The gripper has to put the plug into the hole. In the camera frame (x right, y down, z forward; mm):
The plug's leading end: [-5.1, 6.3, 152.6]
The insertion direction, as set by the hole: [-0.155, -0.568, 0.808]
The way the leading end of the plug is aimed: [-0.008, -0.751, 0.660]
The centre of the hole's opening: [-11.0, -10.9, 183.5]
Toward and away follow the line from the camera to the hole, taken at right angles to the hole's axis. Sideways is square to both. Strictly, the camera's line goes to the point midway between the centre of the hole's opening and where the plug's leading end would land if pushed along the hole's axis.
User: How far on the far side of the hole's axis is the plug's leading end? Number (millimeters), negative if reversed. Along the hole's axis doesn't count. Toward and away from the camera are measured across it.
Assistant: -4
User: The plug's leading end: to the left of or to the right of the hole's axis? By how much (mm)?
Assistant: 1 mm right
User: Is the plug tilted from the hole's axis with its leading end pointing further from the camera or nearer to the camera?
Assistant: Nearer
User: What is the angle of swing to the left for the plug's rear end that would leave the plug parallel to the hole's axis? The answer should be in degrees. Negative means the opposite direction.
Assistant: -10
